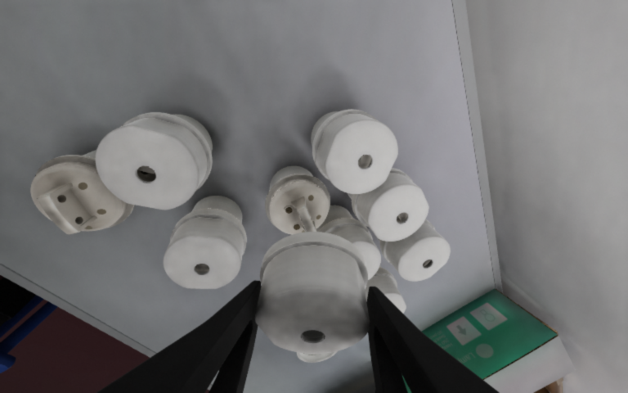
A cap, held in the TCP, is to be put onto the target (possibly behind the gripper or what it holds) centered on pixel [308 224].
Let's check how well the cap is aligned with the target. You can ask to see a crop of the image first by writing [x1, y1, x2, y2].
[230, 170, 410, 350]
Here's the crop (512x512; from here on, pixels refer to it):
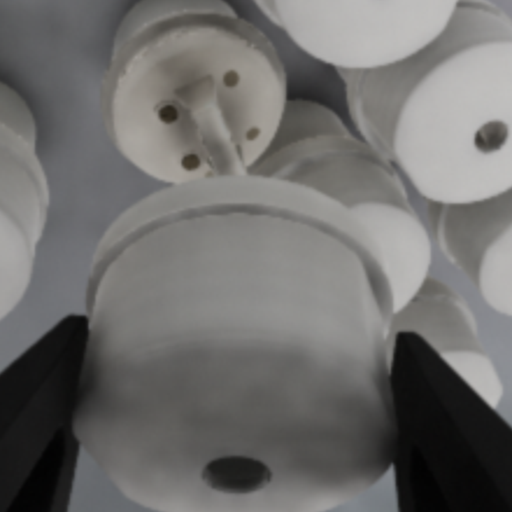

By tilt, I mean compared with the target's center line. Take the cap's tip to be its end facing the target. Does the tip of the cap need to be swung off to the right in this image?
No.

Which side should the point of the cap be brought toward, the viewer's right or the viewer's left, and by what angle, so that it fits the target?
The viewer's left, 13°

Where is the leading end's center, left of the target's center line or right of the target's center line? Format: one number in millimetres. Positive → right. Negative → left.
-4.3

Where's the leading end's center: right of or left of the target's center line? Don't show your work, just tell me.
Left
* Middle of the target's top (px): [222, 154]
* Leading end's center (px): [239, 287]
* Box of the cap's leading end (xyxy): [91, 174, 388, 376]
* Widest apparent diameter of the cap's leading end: 296 px
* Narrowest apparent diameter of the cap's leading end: 202 px
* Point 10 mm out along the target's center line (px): [231, 179]
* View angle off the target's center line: 34°
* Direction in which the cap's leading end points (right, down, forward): [0.01, -0.54, 0.84]
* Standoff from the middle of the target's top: 41.1 mm
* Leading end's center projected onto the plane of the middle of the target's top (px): [203, 156]
